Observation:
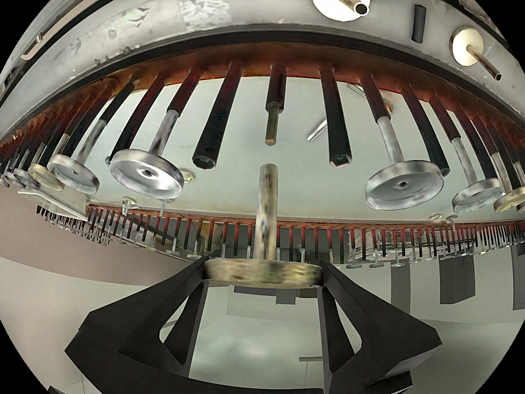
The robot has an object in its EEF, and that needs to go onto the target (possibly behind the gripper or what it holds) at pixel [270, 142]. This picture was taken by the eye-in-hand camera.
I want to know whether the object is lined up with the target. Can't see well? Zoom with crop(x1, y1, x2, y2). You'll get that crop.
crop(220, 130, 320, 230)
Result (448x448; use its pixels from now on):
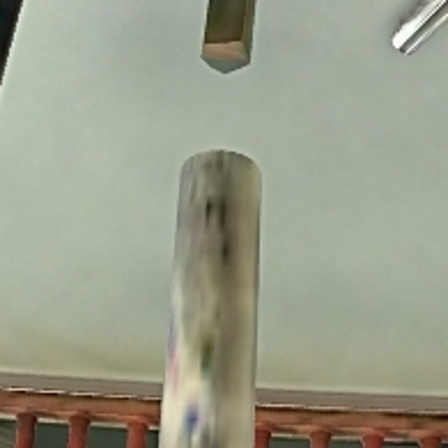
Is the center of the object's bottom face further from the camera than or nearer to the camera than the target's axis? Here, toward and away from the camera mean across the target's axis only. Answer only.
further
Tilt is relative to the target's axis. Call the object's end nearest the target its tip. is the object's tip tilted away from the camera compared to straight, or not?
yes
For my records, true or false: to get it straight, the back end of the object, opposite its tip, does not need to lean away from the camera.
False
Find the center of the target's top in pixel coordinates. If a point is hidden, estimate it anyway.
(225, 59)
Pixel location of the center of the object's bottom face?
(220, 174)
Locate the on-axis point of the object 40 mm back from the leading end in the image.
(207, 422)
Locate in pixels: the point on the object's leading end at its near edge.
(222, 150)
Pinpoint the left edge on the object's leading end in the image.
(180, 172)
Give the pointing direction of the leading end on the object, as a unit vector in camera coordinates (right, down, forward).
[0.06, -0.88, 0.47]
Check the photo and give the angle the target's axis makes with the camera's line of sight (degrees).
50°
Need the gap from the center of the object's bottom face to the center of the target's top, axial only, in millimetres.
22 mm
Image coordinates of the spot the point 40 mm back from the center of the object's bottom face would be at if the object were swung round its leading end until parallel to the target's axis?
(201, 428)
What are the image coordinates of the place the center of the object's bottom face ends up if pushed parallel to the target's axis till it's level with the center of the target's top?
(228, 66)
